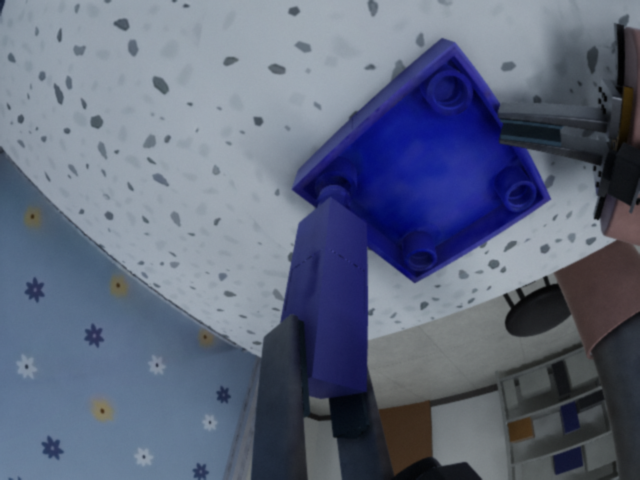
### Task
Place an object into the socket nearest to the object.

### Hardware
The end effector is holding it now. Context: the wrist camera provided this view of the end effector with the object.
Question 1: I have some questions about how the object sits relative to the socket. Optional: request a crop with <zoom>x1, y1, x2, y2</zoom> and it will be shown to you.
<zoom>230, 110, 410, 290</zoom>
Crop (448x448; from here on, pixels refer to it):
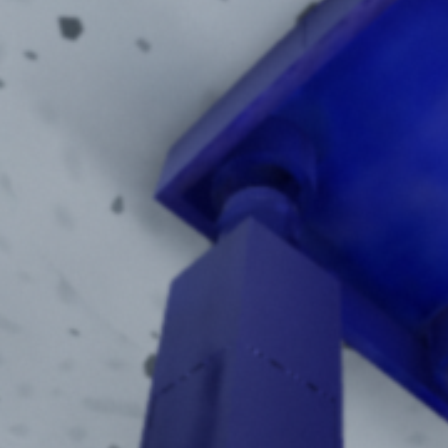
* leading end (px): (260, 215)
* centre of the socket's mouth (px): (263, 197)
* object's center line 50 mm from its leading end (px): (248, 358)
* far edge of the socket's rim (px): (259, 229)
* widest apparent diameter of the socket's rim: 79 px
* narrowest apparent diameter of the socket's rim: 65 px
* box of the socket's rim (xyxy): [223, 163, 302, 228]
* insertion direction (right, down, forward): [0.10, -0.69, 0.72]
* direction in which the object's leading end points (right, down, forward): [0.09, -0.74, 0.66]
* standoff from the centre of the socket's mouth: 29.3 mm
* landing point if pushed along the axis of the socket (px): (266, 160)
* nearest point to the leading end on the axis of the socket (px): (256, 254)
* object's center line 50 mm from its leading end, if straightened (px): (245, 345)

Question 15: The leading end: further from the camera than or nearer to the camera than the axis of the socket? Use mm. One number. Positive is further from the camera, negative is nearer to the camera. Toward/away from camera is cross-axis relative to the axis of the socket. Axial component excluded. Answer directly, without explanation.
-13.5

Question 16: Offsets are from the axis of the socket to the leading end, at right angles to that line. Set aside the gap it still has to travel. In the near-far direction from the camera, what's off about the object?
It's too near the camera.

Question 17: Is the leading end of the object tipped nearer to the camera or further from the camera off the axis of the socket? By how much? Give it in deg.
nearer, 5 degrees
